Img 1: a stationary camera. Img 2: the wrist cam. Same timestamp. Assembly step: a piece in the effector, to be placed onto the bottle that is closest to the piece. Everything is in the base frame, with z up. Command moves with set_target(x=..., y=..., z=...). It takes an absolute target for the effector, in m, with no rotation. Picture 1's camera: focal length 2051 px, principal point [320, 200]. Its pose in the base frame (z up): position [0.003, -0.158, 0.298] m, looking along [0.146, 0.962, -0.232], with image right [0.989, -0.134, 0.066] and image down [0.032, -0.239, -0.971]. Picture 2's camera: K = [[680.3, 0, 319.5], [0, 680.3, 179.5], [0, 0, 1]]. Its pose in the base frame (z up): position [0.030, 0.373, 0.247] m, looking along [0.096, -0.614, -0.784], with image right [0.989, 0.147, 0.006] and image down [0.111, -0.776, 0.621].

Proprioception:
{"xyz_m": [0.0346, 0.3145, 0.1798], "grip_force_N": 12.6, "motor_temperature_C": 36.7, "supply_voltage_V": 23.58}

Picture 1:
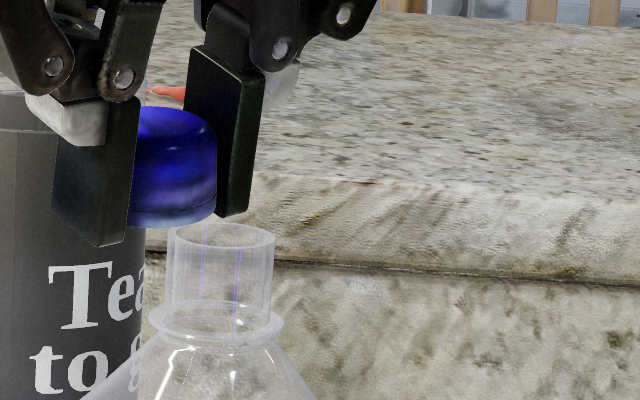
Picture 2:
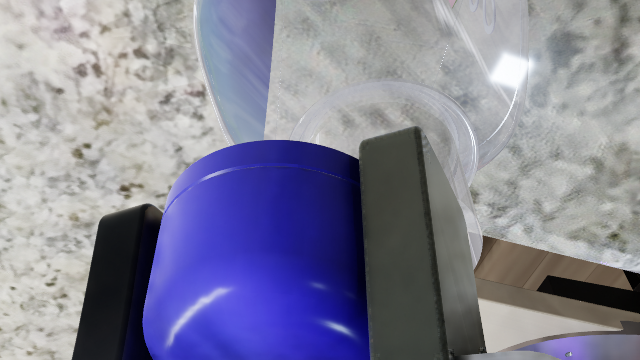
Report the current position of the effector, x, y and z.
[0.0346, 0.3145, 0.1798]
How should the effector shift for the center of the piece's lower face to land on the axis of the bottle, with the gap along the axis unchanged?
set_target(x=0.0510, y=0.3069, z=0.1798)
